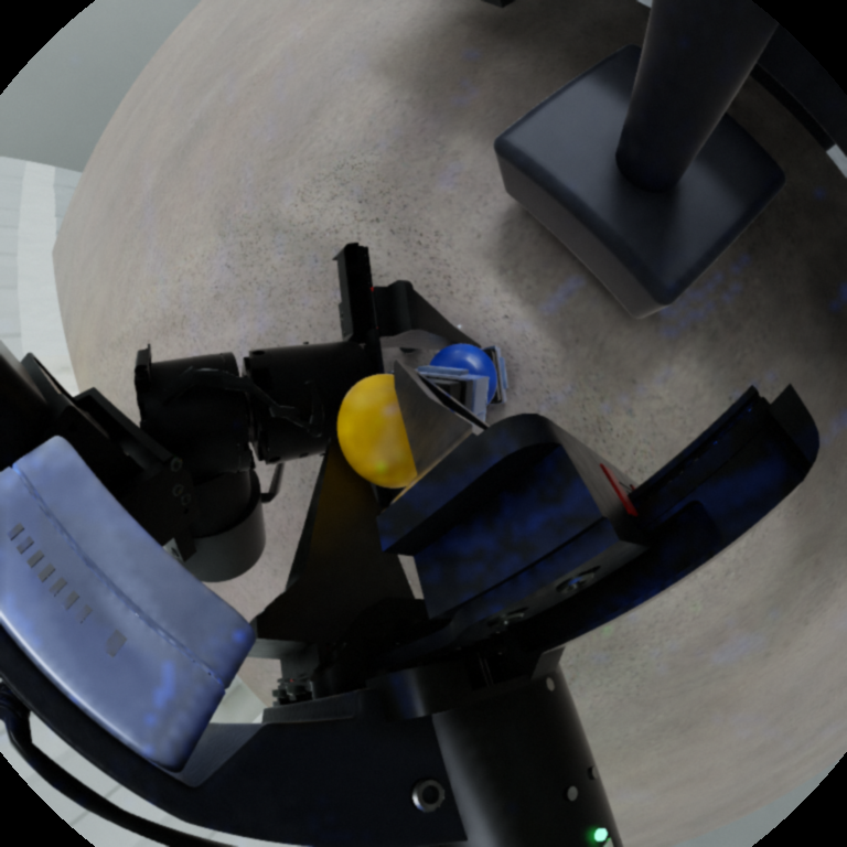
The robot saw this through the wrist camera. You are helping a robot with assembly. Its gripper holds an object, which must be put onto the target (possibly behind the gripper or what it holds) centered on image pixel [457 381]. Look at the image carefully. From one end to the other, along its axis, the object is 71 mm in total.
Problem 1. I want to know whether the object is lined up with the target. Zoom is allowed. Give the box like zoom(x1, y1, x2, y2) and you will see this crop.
zoom(360, 310, 520, 470)
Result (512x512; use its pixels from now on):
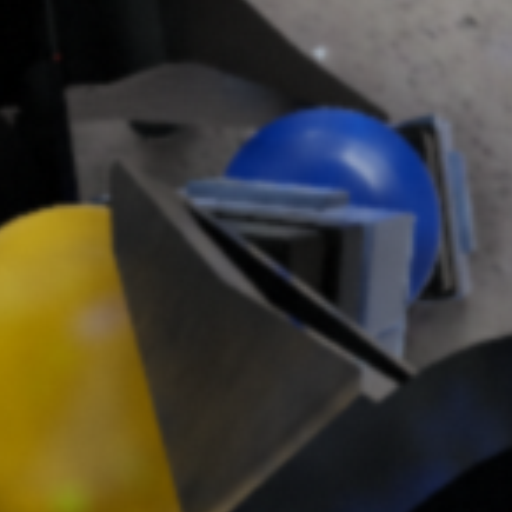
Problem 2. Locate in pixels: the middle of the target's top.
(314, 228)
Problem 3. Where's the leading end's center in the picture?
(286, 314)
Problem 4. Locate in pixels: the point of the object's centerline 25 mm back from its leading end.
(220, 340)
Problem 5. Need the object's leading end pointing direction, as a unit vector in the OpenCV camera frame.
[0.43, -0.18, 0.89]
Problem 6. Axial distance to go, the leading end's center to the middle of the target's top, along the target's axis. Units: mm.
Hard to tell when looking along the axis: probably 0 to 19 mm. A look from the side would settle it.
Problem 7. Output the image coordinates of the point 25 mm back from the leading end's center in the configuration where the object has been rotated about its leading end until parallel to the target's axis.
(241, 335)
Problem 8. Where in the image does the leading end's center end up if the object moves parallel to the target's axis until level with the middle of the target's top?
(309, 304)
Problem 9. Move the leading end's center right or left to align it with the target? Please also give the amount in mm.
0.6 mm right
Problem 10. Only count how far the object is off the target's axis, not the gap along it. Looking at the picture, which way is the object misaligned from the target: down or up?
Down
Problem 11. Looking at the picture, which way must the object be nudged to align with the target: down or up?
Up
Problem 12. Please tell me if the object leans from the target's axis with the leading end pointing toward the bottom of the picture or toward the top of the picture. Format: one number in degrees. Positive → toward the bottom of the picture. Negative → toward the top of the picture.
-2
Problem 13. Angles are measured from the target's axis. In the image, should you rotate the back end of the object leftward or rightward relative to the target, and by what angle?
Rightward, 7°
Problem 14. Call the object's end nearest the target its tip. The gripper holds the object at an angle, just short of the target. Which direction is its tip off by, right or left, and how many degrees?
Right, 7 degrees
